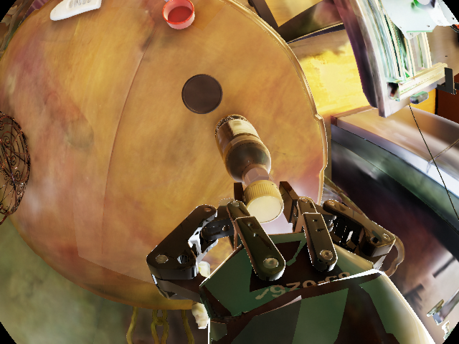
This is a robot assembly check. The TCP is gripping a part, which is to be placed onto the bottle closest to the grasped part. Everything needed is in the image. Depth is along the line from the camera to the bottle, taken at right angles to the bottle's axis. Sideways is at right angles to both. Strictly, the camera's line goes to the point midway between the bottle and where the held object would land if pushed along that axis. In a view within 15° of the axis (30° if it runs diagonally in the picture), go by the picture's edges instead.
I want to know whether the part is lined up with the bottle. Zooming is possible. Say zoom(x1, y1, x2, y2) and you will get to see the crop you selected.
zoom(220, 120, 320, 220)
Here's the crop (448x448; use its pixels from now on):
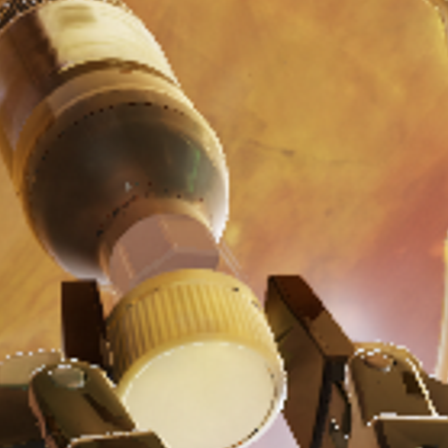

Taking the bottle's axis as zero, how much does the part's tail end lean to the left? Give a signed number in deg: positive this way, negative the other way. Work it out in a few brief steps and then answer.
Leading end at (183, 339)
20 mm back along its center line: (200, 406)
If it were straight, that would be at (212, 401)
The difference has a component of 13.2 px to the left
At about 5.63 px/mm, that's 13.2 / 5.63 = 2.3 mm
Its tail end leans asin(2.3 / 20) = 7° that way, so its leading end points to the right
=> 7

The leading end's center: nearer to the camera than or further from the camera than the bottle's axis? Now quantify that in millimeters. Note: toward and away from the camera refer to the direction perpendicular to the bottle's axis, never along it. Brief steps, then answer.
Leading end at (183, 339), bottle at (187, 303)
Gap along the axis ≈ 9.0 mm
Pushed straight on, it lands at (172, 315)
Its miss has a component of 3.5 px further from the camera
Scale that way ≈ 3.93 px/mm
Offset = 3.5 / 3.93 = 0.9 mm
=> 0.9 mm further

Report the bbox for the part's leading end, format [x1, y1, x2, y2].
[99, 268, 264, 402]

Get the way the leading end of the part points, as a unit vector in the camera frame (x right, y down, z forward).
[-0.02, -0.51, 0.86]

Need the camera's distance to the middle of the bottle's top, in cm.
17.4 cm
